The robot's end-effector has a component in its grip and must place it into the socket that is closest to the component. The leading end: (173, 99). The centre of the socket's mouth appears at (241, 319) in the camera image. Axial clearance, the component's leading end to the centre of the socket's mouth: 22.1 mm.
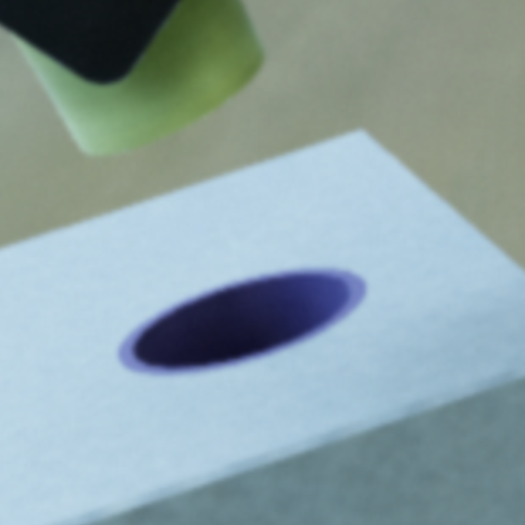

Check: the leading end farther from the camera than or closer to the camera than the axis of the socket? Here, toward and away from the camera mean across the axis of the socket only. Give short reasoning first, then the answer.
Leading end at (173, 99), socket at (241, 319)
Gap along the axis ≈ 22.1 mm
Pushed straight in, it lands at (251, 364)
Its miss has a component of 45.4 px closer to the camera
Scale that way ≈ 3.95 px/mm
Offset = 45.4 / 3.95 = 11.5 mm
Answer: closer
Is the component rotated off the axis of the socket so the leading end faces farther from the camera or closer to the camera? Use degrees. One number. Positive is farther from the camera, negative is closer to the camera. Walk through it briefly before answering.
If it were straight, the component would be seen about 77° from end-on
It's seen about 74° from end-on
Its back end leans 77 - 74 = 3° closer to the camera, so its leading end points farther from the camera
Answer: 3
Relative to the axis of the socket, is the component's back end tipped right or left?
left
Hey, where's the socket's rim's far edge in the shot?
(231, 287)
